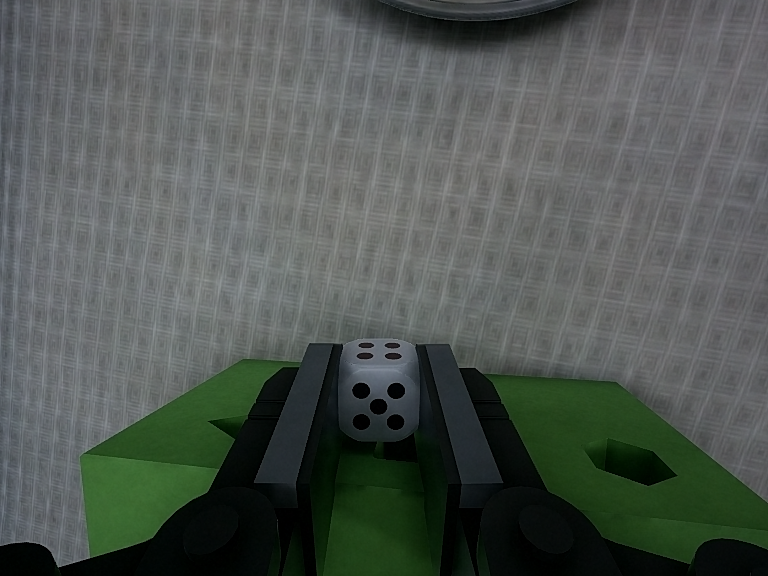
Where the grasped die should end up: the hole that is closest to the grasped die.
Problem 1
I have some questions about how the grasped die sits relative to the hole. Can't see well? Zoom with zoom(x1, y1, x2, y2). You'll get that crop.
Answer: zoom(240, 230, 550, 540)
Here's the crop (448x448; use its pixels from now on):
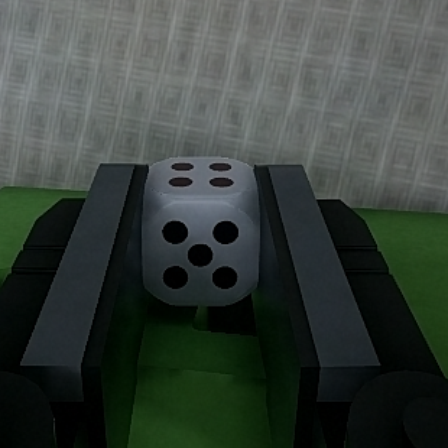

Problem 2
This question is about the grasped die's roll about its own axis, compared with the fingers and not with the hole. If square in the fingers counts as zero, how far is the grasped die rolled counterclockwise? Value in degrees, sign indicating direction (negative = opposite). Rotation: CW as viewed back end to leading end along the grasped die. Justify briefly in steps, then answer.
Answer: Across its leading end, its midline runs from (146, 276) to (254, 276)
Square in the fingers, that would run from (146, 276) to (254, 276)
So it's rolled about 0°
Answer: 0

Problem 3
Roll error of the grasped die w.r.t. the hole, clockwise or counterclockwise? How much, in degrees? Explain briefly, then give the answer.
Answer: Across its leading end, its midline runs from (146, 276) to (254, 276)
Matched to the hole, that would run from (147, 271) to (254, 281)
So it's rolled about 9° counterclockwise
Answer: 9 deg counterclockwise

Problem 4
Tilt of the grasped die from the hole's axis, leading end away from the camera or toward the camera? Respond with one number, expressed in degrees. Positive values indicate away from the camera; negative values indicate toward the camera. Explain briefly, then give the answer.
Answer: If it were straight, the grasped die would be seen about 63° from end-on
It's seen about 57° from end-on
Its back end leans 63 - 57 = 6° toward the camera, so its leading end points away from the camera
Answer: 6

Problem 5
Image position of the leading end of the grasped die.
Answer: (200, 276)

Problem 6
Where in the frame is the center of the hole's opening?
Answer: (255, 303)

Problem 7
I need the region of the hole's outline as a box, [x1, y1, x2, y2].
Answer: [190, 273, 315, 342]

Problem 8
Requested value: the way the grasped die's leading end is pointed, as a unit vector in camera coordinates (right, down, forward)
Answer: [-0.01, 0.98, 0.22]

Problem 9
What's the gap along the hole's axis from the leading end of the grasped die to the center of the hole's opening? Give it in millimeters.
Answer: 4.4 mm

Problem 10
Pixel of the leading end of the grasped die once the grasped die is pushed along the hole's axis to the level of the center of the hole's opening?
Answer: (200, 303)

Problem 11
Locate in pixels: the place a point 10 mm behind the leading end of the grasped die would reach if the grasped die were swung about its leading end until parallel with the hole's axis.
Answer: (201, 213)

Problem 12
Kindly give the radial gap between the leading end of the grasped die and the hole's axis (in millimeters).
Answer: 8.5
